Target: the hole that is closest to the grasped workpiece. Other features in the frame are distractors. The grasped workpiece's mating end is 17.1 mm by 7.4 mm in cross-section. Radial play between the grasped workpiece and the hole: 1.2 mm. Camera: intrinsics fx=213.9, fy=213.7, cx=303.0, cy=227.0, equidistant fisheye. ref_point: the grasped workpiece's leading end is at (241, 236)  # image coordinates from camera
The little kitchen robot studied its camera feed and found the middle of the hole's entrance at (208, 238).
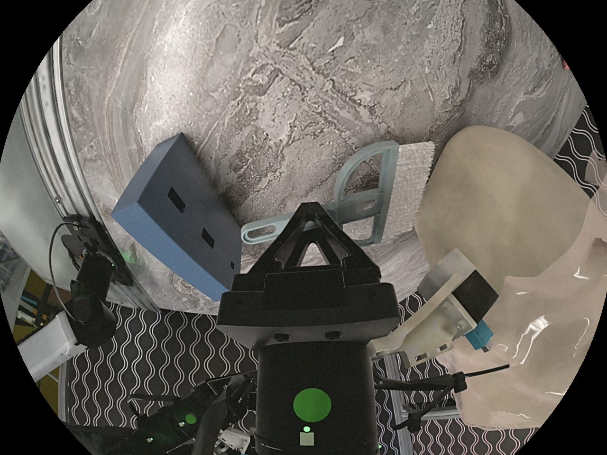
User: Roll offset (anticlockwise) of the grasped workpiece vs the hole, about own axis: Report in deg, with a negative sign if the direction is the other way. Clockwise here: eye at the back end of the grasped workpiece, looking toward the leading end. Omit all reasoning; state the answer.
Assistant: -4
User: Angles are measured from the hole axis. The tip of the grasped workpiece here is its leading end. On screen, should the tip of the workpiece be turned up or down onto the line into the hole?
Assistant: up
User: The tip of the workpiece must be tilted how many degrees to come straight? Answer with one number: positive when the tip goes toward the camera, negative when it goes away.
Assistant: -8°
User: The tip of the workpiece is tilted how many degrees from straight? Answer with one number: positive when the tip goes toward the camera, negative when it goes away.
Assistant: +8°
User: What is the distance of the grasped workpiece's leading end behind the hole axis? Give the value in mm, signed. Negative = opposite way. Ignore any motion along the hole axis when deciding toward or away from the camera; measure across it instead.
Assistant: -3.6
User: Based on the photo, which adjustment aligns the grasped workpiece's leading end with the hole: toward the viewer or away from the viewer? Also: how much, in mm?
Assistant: 3.6 mm away
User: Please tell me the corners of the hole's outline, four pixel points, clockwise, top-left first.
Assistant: (203, 227), (214, 240), (213, 249), (201, 236)
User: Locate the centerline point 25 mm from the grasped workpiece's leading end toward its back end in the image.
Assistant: (272, 228)
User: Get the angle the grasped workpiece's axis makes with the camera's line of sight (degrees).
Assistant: 77
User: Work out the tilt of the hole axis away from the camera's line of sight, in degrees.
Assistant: 60
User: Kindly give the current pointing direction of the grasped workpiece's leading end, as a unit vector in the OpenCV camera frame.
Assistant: [-0.97, 0.24, -0.06]
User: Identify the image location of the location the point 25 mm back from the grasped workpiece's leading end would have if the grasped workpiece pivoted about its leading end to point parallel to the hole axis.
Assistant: (272, 229)
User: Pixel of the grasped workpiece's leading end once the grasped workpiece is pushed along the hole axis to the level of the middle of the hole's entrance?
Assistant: (207, 244)
